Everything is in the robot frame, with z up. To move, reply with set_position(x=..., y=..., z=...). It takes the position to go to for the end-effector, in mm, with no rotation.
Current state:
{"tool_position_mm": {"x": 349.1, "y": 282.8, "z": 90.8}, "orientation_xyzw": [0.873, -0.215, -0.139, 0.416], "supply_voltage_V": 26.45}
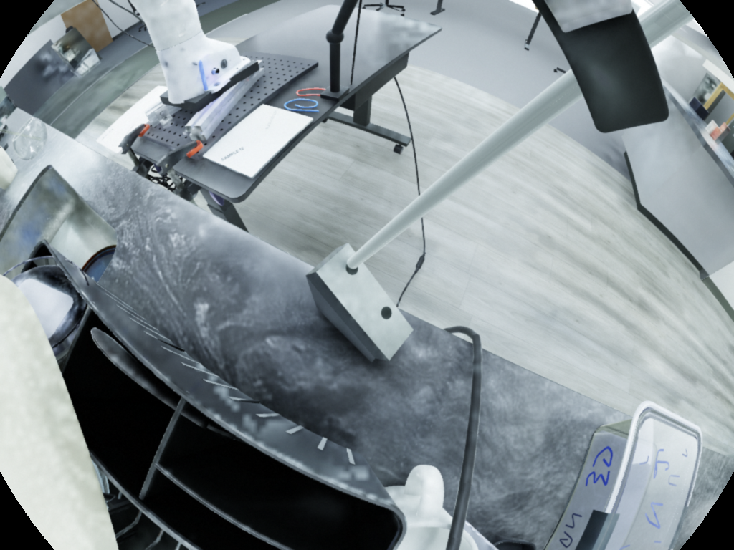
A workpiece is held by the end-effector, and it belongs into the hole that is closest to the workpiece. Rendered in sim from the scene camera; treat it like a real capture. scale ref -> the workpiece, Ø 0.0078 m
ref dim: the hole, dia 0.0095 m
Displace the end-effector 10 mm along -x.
set_position(x=339.1, y=282.8, z=90.8)
